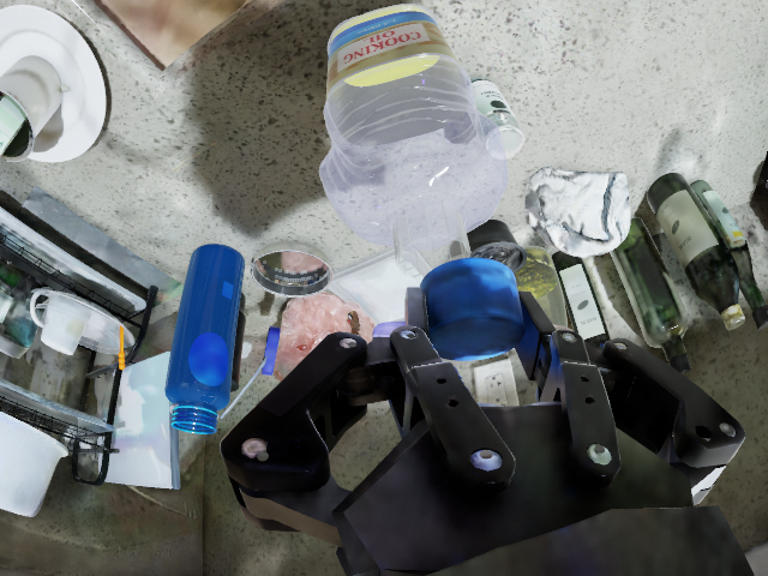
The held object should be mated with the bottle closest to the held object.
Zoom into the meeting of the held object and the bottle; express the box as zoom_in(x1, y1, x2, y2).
zoom_in(360, 150, 600, 390)
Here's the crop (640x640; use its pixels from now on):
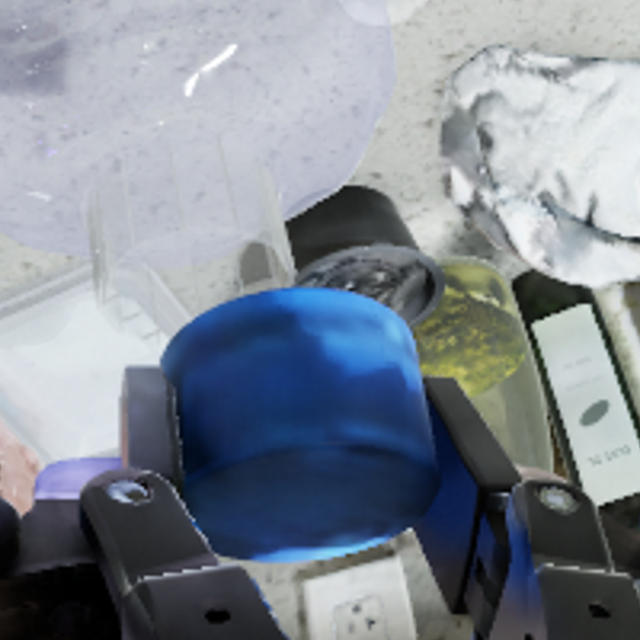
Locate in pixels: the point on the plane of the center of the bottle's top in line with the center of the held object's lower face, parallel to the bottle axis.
[262, 253]
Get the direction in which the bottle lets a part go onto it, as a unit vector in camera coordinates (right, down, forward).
[-0.07, -0.84, 0.54]
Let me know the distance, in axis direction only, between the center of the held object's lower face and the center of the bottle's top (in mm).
22.1
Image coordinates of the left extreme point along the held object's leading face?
[158, 376]
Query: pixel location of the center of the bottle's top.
[195, 291]
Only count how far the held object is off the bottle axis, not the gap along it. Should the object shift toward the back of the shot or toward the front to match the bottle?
Toward the back
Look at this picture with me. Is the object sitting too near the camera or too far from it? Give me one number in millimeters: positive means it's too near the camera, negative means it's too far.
+7.2 mm
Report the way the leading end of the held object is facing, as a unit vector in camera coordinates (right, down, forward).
[0.01, -0.85, 0.53]
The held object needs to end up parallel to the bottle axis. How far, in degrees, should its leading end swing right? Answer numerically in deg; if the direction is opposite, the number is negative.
-4
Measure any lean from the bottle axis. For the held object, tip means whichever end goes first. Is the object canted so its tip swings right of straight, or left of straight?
Right
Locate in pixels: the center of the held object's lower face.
[286, 360]
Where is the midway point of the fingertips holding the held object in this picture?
[285, 420]
